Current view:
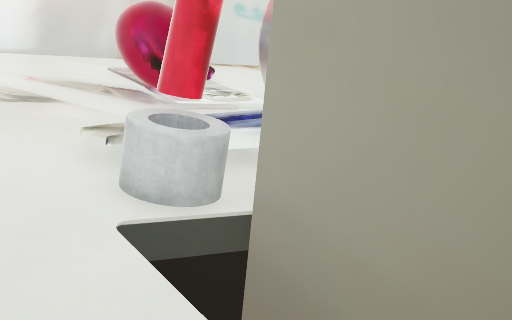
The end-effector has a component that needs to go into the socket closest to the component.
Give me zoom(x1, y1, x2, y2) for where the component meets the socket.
zoom(60, 0, 260, 200)
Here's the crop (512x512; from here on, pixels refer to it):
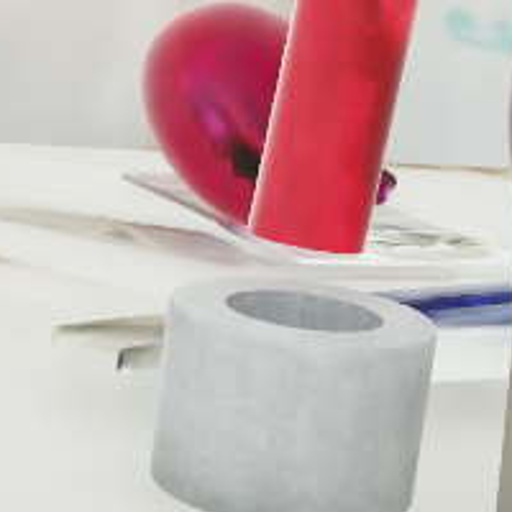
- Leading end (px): [304, 245]
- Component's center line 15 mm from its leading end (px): [337, 118]
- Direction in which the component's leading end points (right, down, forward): [-0.27, 0.94, 0.19]
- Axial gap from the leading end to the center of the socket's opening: 7 mm
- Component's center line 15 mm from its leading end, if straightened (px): [321, 115]
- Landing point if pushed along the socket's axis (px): [296, 303]
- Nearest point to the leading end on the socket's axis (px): [312, 251]

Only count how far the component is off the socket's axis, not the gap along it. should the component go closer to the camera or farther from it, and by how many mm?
closer to the camera, 3 mm

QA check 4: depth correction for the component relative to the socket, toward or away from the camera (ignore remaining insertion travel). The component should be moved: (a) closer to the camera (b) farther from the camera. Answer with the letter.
a

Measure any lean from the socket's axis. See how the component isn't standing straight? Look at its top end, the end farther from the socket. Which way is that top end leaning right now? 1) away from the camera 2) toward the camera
1

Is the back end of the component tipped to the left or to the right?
right

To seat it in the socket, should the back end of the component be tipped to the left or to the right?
left
